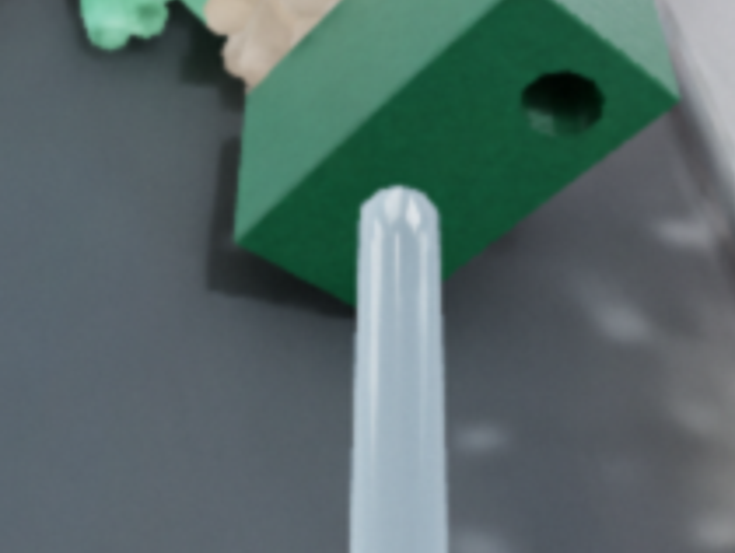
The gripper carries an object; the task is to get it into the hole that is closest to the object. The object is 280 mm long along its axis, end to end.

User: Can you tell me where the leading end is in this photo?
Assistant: (398, 202)
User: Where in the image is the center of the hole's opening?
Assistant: (561, 104)
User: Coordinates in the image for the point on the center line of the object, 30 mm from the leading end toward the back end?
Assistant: (399, 455)
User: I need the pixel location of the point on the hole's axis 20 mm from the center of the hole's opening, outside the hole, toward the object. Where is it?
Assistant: (584, 248)
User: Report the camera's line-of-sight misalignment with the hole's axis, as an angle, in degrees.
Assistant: 38°
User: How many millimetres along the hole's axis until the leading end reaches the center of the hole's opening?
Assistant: 13.1 mm
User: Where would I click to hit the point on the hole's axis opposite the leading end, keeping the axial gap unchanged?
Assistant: (576, 195)
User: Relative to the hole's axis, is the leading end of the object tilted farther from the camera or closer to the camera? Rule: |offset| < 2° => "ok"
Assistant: farther
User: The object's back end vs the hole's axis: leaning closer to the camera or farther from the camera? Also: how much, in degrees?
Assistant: closer, 4°
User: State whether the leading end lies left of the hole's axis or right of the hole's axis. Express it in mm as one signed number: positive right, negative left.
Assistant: -15.5
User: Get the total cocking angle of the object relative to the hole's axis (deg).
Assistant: 4°
